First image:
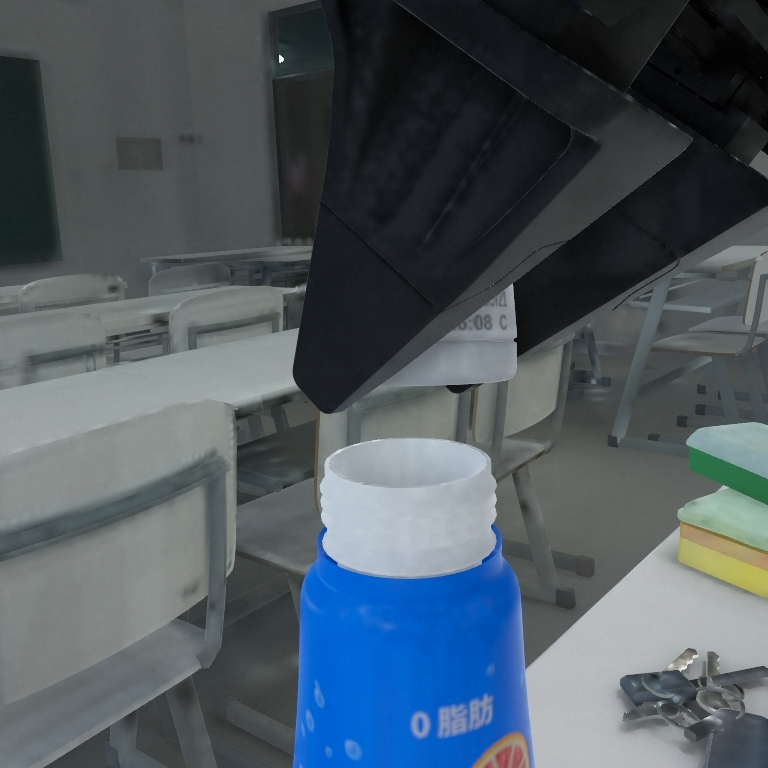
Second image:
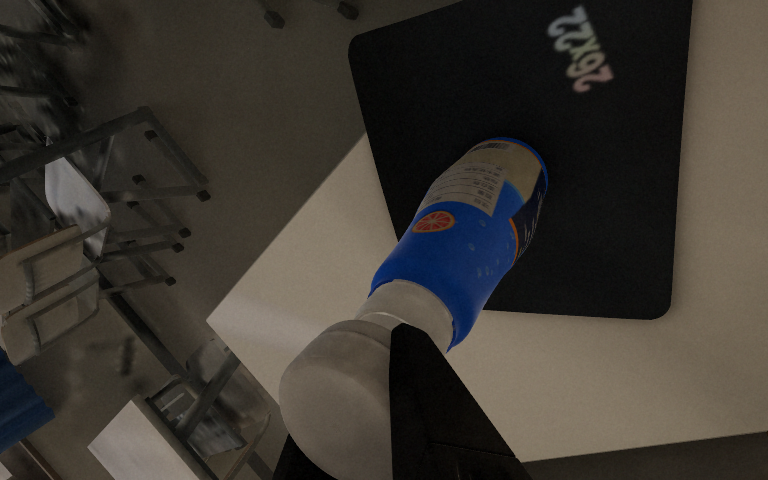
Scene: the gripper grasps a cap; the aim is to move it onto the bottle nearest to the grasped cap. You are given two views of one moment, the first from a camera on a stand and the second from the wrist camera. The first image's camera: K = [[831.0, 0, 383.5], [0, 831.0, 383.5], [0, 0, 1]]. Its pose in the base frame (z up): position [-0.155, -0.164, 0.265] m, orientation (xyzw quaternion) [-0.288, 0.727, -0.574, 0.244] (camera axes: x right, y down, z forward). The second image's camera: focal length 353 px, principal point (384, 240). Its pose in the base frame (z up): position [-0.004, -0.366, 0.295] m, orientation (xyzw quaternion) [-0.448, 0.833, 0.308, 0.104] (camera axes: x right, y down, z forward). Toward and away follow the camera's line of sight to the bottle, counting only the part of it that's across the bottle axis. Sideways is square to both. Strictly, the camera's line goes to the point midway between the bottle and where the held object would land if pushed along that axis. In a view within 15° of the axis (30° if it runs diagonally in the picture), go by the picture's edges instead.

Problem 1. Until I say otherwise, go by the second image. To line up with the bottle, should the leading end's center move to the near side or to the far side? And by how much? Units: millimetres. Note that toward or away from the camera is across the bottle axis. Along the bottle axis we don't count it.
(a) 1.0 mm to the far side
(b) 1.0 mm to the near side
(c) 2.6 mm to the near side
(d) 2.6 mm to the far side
d

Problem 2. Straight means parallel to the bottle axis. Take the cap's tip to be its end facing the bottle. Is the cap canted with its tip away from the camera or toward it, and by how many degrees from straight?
Tip away from the camera, 9°

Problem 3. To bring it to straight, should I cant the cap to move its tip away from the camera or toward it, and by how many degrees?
Tip toward the camera, 9°
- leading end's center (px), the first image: (410, 379)
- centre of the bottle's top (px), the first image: (407, 461)
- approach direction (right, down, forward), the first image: [0.02, 0.97, 0.22]
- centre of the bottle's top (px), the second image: (390, 348)
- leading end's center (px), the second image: (371, 378)
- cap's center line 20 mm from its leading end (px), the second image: (336, 426)
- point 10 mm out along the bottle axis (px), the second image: (376, 369)
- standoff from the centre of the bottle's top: 15.7 mm
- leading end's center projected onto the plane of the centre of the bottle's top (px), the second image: (393, 344)
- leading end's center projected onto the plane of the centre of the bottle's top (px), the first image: (411, 457)

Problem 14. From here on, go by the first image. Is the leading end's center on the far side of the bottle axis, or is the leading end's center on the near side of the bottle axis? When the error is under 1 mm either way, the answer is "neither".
far side
